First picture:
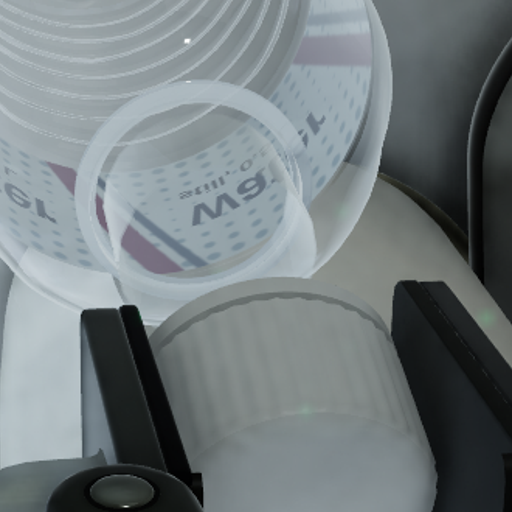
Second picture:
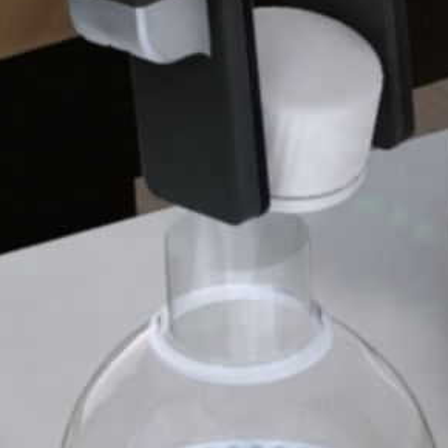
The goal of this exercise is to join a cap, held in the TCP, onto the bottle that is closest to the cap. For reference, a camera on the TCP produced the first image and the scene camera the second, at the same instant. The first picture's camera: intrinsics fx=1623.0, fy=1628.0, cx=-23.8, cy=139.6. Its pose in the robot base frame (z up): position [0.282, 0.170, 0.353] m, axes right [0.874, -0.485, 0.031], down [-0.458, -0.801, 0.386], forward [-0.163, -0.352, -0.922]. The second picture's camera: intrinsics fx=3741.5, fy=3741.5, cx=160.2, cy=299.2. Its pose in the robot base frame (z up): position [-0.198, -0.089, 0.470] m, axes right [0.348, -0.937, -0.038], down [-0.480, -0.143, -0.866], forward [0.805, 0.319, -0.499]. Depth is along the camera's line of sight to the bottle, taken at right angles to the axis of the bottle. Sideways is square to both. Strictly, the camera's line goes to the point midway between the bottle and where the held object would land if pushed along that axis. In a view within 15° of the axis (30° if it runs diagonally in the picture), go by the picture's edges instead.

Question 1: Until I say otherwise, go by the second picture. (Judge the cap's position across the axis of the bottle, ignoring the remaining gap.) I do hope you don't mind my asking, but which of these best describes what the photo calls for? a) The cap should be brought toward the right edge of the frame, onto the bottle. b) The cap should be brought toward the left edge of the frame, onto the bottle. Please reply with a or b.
b
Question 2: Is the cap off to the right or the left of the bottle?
It's off to the right.
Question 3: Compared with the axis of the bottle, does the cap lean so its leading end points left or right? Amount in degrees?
10° left
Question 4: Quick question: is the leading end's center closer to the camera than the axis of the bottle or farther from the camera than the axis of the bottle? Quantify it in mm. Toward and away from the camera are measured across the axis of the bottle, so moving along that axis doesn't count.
2.9 mm closer
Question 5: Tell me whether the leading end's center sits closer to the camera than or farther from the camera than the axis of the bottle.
closer
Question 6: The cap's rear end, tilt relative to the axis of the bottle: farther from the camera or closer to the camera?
closer
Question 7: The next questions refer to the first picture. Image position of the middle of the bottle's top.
(216,257)
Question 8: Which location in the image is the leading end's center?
(262,377)
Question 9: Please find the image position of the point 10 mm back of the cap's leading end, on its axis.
(282,448)
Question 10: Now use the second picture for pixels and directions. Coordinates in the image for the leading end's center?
(274,155)
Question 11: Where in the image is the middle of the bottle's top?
(236,235)
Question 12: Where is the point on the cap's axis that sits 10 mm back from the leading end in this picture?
(284,101)
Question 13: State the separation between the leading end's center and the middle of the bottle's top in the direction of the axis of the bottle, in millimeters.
15.1
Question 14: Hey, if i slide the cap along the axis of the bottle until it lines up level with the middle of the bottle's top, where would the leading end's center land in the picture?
(276,243)
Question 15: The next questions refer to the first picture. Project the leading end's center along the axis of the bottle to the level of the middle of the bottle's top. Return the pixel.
(236,306)
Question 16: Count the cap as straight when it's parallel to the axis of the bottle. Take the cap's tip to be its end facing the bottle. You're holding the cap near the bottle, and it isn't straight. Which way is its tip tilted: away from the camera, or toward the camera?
toward
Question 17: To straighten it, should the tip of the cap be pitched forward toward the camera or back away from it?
The tip should be pitched back away from the camera.
